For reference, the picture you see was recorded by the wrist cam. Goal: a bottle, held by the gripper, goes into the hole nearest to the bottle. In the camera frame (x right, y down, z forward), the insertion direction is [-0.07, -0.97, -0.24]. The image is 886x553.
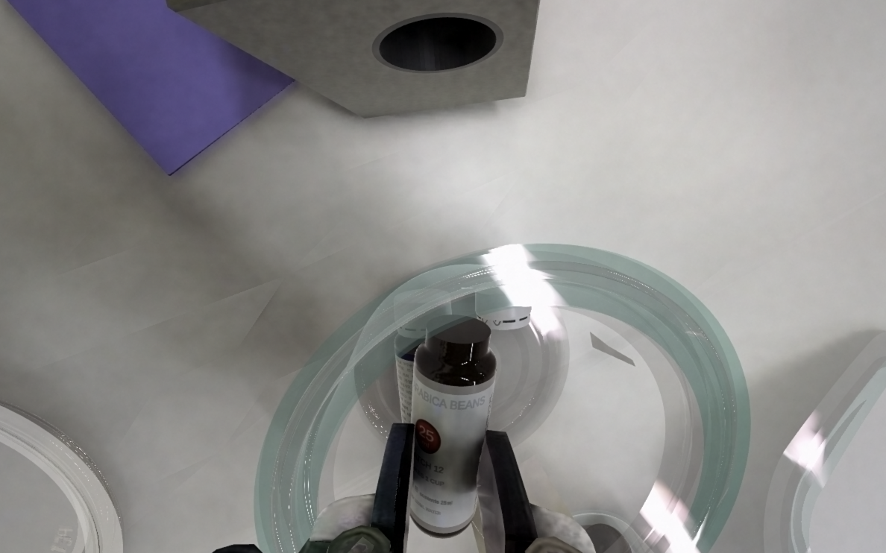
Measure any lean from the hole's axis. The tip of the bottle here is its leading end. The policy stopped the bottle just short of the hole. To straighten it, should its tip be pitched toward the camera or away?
Its tip should be pitched away from the camera.
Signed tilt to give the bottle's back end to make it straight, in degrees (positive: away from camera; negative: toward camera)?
-6°
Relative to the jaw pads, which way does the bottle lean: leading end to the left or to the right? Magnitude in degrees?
0 deg
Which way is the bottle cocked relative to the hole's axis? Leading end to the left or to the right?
Right
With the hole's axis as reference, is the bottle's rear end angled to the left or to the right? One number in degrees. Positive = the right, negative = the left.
-8
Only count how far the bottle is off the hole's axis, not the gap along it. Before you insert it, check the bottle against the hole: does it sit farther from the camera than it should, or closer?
Farther
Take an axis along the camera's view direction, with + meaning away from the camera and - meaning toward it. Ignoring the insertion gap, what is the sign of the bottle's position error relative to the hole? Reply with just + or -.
+
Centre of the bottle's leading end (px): (458, 327)
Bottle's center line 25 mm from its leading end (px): (451, 401)
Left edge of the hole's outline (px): (380, 54)
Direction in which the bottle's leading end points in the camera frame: [0.07, -0.94, -0.35]
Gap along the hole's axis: 66.3 mm
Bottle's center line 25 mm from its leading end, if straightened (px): (463, 406)
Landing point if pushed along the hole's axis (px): (442, 61)
